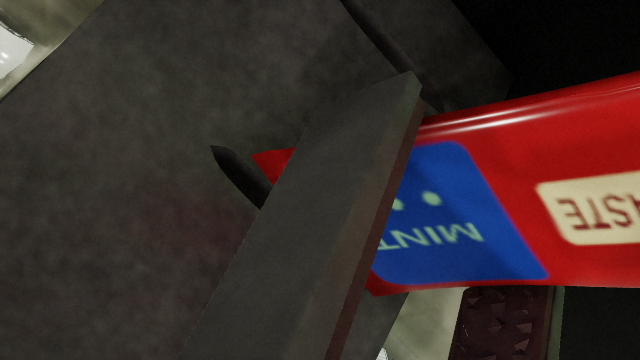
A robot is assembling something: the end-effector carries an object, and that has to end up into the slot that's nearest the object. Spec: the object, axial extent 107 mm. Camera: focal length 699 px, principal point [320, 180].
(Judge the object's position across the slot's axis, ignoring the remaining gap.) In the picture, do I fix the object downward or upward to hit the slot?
Fix it upward in the picture.

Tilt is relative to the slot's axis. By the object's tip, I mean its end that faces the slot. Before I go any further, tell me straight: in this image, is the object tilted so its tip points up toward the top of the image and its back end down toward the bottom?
Yes

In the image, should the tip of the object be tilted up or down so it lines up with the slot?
down

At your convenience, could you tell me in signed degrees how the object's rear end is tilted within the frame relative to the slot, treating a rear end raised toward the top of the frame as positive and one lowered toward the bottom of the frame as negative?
-2°

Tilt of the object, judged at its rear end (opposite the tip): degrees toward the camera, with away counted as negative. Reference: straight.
-8°

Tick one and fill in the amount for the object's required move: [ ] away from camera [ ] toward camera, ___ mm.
Toward camera, 3.3 mm

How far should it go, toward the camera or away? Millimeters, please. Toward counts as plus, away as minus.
+3.3 mm
